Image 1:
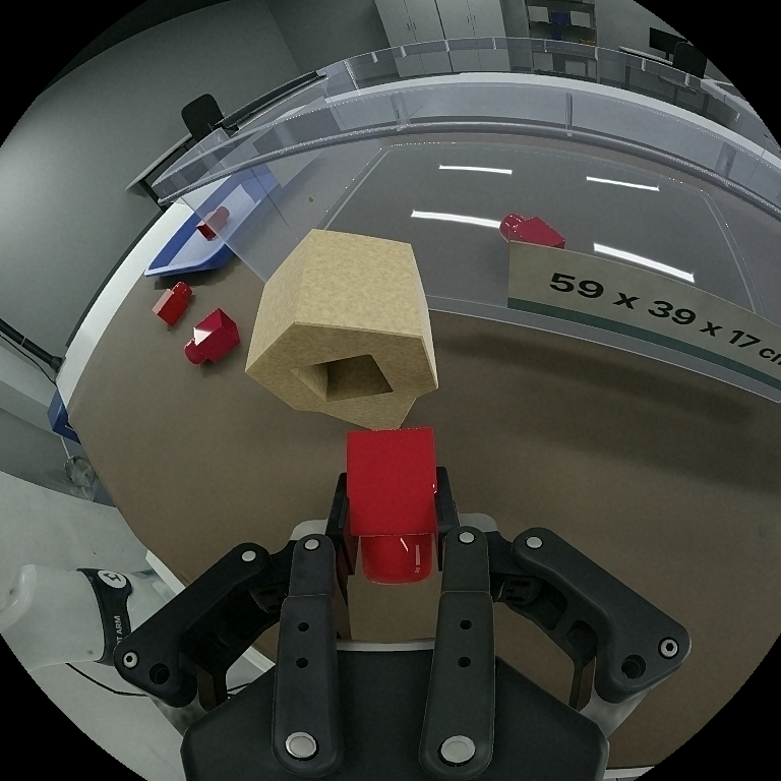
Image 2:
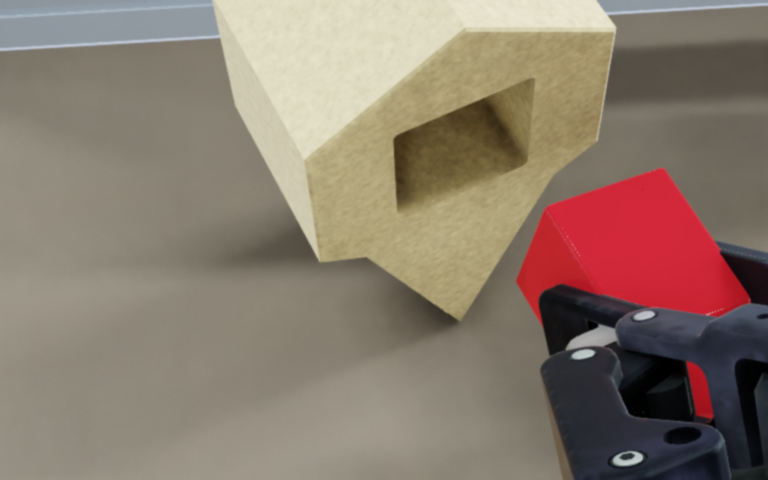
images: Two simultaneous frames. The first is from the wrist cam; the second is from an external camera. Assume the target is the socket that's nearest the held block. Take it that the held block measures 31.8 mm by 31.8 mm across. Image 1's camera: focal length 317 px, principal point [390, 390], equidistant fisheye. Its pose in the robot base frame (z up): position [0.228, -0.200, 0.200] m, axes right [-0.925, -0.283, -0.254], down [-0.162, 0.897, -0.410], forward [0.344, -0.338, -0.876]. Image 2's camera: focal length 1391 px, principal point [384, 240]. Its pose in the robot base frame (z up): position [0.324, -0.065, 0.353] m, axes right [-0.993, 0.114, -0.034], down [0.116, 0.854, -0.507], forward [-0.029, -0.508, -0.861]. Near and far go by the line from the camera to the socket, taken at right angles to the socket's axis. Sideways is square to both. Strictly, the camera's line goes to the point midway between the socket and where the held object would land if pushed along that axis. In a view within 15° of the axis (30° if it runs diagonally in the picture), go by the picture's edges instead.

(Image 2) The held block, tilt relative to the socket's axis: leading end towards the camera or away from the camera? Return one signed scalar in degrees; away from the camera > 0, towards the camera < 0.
-1
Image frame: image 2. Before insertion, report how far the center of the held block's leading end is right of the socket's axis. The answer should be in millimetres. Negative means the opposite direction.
15
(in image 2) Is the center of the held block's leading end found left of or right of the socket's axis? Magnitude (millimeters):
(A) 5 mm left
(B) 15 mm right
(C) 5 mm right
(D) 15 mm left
B
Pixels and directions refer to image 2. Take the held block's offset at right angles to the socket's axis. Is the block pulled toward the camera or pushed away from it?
pushed
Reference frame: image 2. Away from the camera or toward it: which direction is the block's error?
Away from the camera.
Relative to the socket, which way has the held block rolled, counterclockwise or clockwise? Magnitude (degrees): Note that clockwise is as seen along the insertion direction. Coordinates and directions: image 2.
clockwise, 10°
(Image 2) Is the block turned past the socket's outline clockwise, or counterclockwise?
clockwise
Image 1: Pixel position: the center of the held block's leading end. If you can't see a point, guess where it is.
[392, 440]
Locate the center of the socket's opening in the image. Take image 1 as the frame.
[344, 381]
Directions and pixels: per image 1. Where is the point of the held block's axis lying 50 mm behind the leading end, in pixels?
[397, 563]
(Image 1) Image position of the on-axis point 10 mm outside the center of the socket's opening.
[344, 402]
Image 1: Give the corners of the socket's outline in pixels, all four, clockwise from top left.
[289, 369], [370, 353], [394, 391], [325, 402]
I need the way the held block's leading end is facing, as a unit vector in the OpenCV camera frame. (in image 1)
[-0.04, -0.91, 0.41]
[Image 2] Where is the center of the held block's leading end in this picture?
[588, 225]
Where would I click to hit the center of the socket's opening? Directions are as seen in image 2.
[464, 151]
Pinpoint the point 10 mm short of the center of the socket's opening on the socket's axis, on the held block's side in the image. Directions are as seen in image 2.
[484, 183]
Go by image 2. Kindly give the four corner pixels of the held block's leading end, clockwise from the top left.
[544, 205], [665, 165], [626, 243], [514, 283]
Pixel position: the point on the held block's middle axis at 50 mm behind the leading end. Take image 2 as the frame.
[704, 406]
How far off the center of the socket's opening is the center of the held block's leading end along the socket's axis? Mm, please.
27 mm
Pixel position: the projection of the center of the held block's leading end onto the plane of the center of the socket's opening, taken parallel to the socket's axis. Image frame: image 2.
[531, 140]
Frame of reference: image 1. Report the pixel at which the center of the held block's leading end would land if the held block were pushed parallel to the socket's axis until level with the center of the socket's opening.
[389, 382]
